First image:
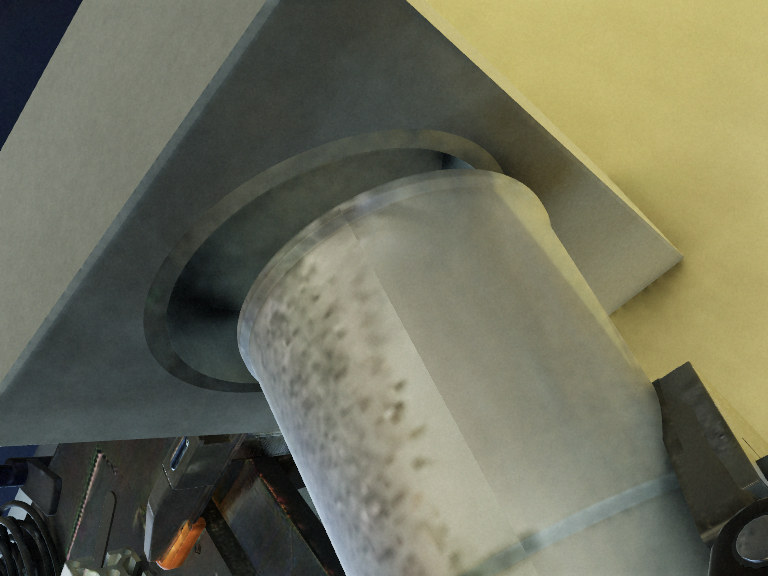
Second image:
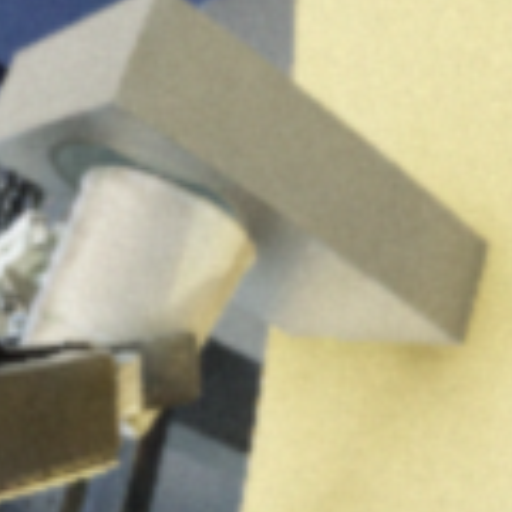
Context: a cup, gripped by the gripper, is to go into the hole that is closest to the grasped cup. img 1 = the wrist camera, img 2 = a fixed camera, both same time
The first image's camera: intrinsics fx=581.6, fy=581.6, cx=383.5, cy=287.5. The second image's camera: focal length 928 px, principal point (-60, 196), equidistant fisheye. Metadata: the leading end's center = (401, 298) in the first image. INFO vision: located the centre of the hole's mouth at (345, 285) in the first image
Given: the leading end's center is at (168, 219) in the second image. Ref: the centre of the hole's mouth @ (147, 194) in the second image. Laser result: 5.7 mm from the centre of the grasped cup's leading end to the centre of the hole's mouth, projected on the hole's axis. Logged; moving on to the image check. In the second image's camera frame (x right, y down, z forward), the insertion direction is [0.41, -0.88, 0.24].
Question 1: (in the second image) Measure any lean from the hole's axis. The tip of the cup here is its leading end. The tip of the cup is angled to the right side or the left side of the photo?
It is angled to the right side.
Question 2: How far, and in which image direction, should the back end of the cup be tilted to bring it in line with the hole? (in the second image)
5° to the right
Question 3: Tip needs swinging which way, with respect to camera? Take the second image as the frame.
Toward the camera.
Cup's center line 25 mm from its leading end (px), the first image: (458, 404)
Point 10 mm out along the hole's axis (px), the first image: (366, 325)
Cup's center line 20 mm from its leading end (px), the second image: (144, 269)
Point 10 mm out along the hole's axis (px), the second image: (137, 219)
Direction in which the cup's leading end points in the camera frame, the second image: [0.49, -0.83, 0.27]
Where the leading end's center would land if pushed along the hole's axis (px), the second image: (174, 204)
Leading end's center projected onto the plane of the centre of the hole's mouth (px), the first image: (388, 277)
